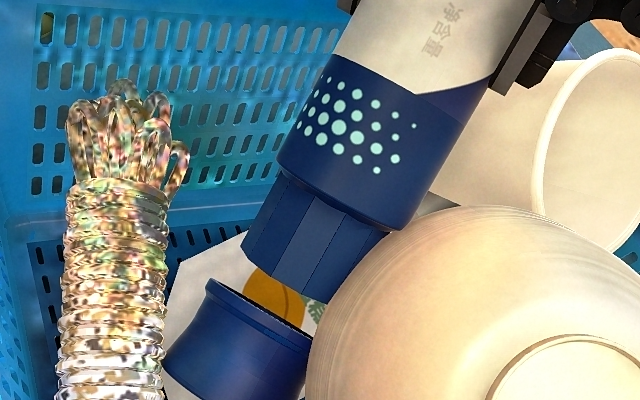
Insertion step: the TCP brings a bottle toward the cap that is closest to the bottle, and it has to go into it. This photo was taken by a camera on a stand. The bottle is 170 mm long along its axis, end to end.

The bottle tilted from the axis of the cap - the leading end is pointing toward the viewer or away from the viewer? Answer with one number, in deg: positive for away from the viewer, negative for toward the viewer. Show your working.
If it were straight, the bottle would be seen about 92° from end-on
It's seen about 77° from end-on
Its back end leans 92 - 77 = 15° toward the viewer, so its leading end points away from the viewer
So: 15

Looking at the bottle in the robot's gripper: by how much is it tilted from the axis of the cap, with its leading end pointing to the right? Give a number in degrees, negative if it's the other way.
1
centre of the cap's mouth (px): [271, 313]
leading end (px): [295, 274]
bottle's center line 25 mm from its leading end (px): [331, 209]
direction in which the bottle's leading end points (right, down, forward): [-0.48, 0.87, 0.12]
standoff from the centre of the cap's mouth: 15.4 mm
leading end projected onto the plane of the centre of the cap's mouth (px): [271, 314]
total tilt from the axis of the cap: 16°
